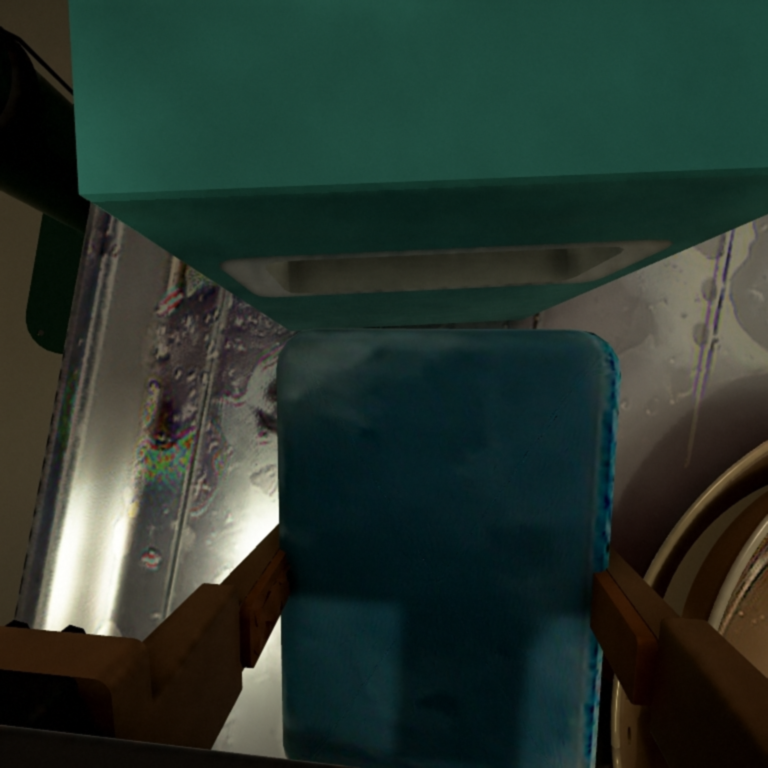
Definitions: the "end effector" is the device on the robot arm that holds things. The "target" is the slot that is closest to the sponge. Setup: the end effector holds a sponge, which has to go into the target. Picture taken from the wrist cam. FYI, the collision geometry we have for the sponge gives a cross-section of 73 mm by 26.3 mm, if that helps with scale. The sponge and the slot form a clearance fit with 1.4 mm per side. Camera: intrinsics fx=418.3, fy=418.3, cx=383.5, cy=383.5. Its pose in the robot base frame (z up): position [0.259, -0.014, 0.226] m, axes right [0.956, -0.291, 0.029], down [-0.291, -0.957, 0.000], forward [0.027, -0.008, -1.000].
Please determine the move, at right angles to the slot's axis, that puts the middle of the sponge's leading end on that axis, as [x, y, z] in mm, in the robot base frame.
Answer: [0.2, 0.0, -0.4]
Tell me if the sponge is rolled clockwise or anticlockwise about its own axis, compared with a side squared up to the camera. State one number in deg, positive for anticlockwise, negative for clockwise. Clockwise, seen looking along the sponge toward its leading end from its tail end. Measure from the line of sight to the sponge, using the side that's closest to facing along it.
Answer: -1.7
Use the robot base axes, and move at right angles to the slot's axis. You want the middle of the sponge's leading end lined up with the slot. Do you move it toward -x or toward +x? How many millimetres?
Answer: 0.2 mm +x
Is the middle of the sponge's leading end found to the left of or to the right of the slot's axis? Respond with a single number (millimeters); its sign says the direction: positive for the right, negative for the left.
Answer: -0.1
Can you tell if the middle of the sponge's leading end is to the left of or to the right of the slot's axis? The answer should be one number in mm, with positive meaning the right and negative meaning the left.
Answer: -0.1
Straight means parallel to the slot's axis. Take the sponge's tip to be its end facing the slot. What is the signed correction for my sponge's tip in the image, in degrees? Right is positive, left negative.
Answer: -4.3°
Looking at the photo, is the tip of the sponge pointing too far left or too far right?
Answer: It's pointing too far right.
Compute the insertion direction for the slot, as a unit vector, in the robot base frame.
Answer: [0.24, 0.97, 0.00]
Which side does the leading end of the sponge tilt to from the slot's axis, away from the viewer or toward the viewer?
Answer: Toward
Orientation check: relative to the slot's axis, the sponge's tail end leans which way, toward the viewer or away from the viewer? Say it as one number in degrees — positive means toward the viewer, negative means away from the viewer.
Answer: -5.3
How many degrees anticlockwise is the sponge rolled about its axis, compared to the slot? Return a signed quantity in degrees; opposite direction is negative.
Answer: 7.7
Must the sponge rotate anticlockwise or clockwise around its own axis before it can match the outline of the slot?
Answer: Clockwise
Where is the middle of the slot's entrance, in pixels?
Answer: [438, 272]
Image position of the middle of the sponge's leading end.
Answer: [440, 329]
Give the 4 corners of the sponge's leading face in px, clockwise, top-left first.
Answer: [290, 327], [606, 329], [566, 331], [319, 330]
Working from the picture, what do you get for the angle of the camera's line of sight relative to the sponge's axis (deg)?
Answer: 88.4
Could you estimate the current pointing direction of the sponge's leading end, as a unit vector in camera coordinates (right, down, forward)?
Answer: [0.01, -0.99, -0.10]
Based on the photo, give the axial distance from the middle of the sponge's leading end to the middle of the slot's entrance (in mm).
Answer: 13.4
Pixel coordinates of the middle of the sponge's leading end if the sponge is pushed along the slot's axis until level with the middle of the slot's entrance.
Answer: [437, 272]
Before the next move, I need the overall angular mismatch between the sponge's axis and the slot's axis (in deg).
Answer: 6.8
